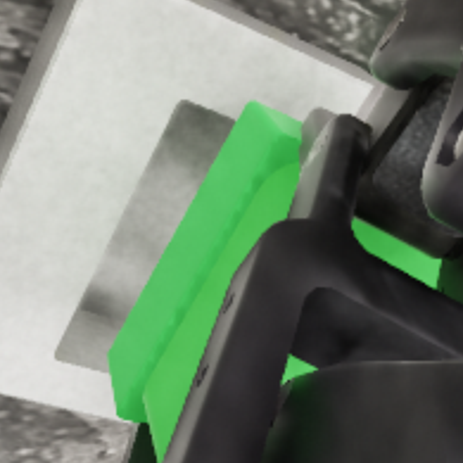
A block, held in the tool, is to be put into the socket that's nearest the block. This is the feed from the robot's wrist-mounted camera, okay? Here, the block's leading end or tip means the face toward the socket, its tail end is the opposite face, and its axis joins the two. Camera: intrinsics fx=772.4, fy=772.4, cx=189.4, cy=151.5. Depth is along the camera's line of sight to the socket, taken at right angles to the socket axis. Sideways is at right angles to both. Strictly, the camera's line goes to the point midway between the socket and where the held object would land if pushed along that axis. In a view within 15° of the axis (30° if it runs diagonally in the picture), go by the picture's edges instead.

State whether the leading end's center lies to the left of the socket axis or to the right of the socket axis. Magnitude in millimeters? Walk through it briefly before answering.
Leading end at (238, 258), socket at (182, 258)
Gap along the axis ≈ 7.3 mm
Pushed straight in, it lands at (229, 241)
Its miss has a component of 49.8 px to the right
Scale that way ≈ 4.67 px/mm
Offset = 49.8 / 4.67 = 10.7 mm
Answer: 10.7 mm right

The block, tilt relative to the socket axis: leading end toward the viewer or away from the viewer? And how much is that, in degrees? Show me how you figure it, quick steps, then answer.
If it were straight, the block would be seen about 34° from end-on
It's seen about 35° from end-on
Its tail end leans 35 - 34 = 1° away from the viewer, so its leading end points toward the viewer
Answer: 1 degree toward

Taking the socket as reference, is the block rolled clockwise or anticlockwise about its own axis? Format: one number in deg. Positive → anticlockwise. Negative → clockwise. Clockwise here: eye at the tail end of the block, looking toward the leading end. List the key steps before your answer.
Across its leading end, its midline runs from (169, 376) to (315, 127)
Matched to the socket, that would run from (172, 377) to (311, 126)
So it's rolled about 2° clockwise
Answer: -2

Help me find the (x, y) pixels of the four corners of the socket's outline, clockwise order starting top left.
(180, 96), (318, 153), (184, 393), (51, 359)

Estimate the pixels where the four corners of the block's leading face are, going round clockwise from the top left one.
(249, 97), (377, 156), (229, 394), (104, 358)

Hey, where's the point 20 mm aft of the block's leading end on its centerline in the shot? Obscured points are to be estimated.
(267, 315)

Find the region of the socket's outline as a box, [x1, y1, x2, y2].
[51, 96, 318, 393]

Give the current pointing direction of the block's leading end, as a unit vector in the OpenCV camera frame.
[-0.21, -0.39, 0.90]

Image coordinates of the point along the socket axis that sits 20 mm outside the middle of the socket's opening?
(203, 311)

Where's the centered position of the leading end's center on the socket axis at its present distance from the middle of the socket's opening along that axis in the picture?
(189, 276)

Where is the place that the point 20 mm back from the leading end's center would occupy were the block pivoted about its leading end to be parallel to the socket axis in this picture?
(267, 314)

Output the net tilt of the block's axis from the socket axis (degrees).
1
